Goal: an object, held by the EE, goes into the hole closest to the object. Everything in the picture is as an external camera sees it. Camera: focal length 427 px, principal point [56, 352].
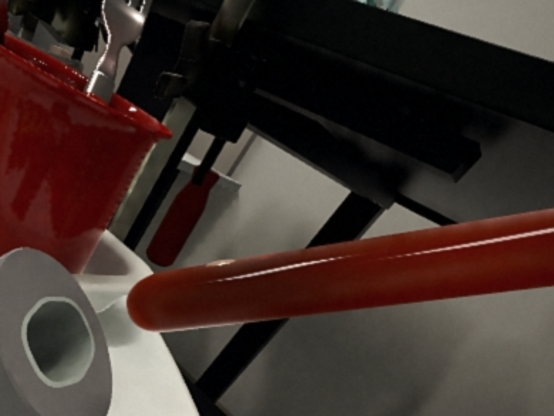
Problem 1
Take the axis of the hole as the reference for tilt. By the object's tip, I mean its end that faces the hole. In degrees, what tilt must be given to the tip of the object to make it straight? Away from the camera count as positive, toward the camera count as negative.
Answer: +5°
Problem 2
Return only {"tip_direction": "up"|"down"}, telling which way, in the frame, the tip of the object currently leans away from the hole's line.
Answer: {"tip_direction": "up"}
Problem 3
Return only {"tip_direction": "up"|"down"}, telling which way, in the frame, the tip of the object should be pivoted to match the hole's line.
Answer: {"tip_direction": "down"}
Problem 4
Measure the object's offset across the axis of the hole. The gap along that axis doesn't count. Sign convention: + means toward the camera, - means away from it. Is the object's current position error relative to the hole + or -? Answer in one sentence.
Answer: The error is -.
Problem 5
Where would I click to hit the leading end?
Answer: [128, 305]
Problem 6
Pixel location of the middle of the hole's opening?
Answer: [62, 339]
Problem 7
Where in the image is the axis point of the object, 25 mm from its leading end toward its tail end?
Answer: [285, 283]
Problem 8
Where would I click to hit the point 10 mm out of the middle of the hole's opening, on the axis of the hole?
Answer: [107, 321]
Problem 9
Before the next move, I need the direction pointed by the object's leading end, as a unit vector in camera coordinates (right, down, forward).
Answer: [-0.90, 0.09, 0.42]
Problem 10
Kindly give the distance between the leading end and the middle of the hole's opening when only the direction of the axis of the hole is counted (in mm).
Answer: 14.1 mm
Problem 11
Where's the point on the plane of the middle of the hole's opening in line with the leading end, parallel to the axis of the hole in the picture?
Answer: [64, 331]
